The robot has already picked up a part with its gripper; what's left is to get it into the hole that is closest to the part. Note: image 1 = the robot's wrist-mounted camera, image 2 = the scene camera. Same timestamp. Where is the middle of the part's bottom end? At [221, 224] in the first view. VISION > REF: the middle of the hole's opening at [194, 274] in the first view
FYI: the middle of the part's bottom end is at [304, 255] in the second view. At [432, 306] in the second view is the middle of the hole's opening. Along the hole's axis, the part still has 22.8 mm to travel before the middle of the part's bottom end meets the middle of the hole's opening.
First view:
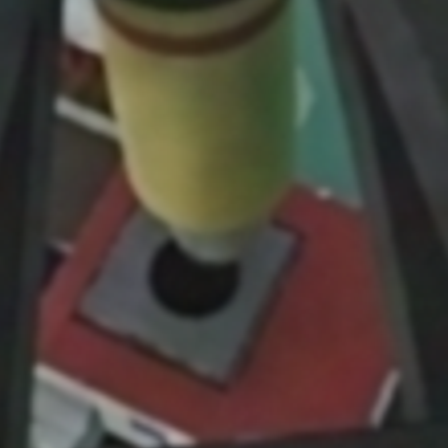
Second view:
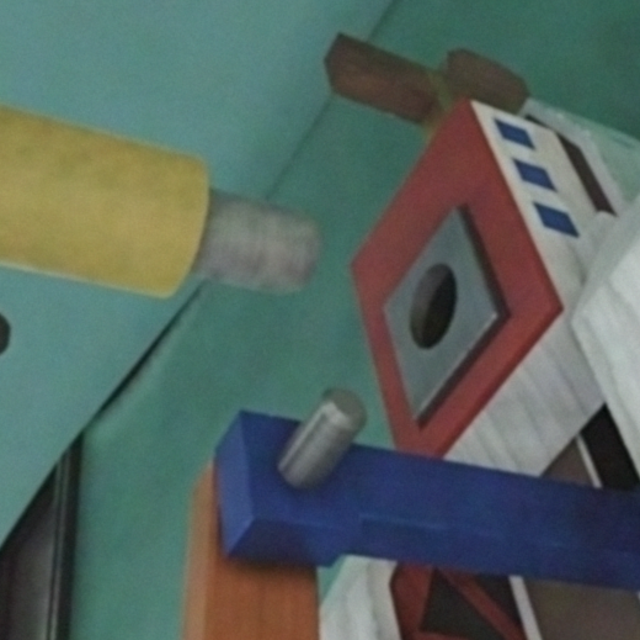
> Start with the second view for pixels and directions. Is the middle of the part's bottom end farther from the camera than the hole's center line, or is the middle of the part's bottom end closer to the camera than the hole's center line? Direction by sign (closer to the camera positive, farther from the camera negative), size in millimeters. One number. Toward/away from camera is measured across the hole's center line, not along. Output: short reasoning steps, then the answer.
The second view: leading end at [304, 255], hole at [432, 306]
The first view: leading end at [221, 224], hole at [194, 274]
Let g be the gap along the axis, d the offset away from the second view's camera, and s the offset downward in the second view
s ≈ -2.6 mm
In the second view it looks 22.1 mm out along the axis: 0.86 g + 0.51 d = 22.1
In the first view it looks 4.8 mm across the axis (right is positive): 1.0 d - 0.04 s = 4.8
Solving: g = 22.9 mm, d = 4.7 mm
Answer: -4.7
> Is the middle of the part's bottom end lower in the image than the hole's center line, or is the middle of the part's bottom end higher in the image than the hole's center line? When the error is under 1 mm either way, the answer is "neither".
Higher
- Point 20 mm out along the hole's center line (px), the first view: [186, 222]
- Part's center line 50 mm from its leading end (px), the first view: [199, 31]
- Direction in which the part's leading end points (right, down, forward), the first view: [0.01, 0.59, 0.81]
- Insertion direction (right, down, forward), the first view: [0.00, 0.57, 0.82]
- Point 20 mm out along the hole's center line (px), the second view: [327, 278]
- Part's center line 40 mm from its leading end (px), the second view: [57, 197]
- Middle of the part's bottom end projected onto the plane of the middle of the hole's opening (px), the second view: [423, 287]
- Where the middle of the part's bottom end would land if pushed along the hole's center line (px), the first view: [227, 283]
